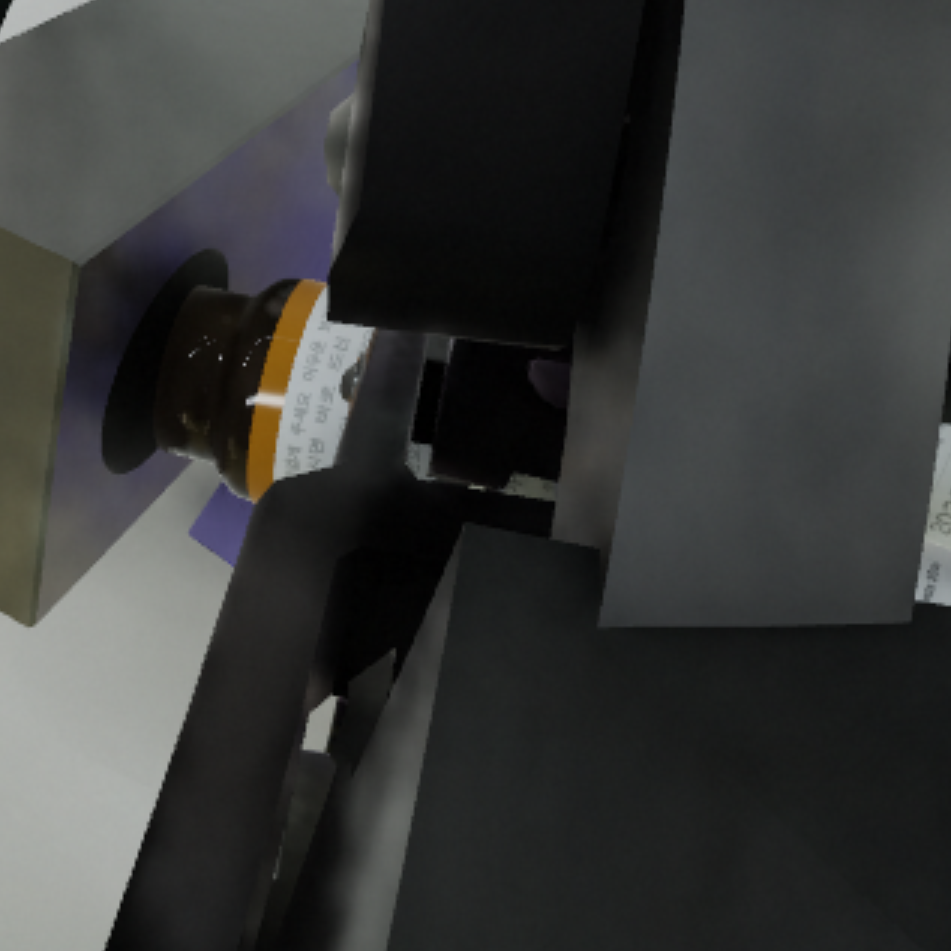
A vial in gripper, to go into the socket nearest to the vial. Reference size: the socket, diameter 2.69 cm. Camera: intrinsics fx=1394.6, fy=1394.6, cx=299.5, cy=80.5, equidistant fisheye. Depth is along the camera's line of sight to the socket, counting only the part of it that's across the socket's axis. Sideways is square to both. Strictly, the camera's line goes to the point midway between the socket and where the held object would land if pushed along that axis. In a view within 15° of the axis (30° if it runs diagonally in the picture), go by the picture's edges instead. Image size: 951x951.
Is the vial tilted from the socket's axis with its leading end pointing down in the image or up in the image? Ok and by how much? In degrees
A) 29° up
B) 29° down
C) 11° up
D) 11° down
D
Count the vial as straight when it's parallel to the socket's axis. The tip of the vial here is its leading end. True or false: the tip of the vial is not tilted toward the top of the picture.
True
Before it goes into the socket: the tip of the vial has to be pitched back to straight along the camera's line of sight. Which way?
Away from the lens
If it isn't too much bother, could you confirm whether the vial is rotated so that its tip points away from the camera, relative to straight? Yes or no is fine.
No
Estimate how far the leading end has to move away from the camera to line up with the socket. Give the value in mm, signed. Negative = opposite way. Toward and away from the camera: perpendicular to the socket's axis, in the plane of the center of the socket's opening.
2.6
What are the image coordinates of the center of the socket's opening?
[168, 362]
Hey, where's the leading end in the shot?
[184, 368]
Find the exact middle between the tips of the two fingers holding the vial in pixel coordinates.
[501, 412]
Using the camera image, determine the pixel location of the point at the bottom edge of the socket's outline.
[116, 474]
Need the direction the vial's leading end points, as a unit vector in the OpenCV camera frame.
[-0.96, -0.17, 0.22]
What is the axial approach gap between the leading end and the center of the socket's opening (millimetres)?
2.8
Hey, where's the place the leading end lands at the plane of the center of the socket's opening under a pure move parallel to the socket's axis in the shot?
[161, 358]
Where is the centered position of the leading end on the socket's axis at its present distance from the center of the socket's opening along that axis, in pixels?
[190, 373]
